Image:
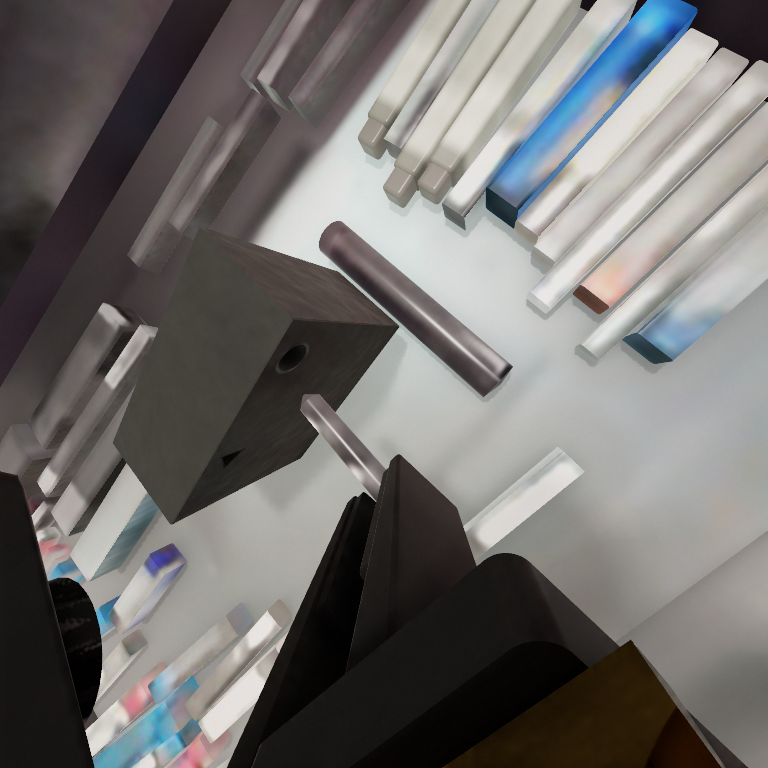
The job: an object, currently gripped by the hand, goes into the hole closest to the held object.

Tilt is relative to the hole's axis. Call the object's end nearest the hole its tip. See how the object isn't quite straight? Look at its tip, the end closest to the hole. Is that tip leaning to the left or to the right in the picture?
Right
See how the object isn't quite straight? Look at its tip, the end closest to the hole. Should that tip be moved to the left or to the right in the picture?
Left
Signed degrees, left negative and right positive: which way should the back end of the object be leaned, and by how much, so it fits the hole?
+2.2°
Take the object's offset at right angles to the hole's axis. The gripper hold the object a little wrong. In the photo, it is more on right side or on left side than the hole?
Left side
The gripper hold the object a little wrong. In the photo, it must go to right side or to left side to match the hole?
Right side
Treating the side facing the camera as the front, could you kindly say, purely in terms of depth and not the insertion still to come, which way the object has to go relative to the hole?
Toward the front
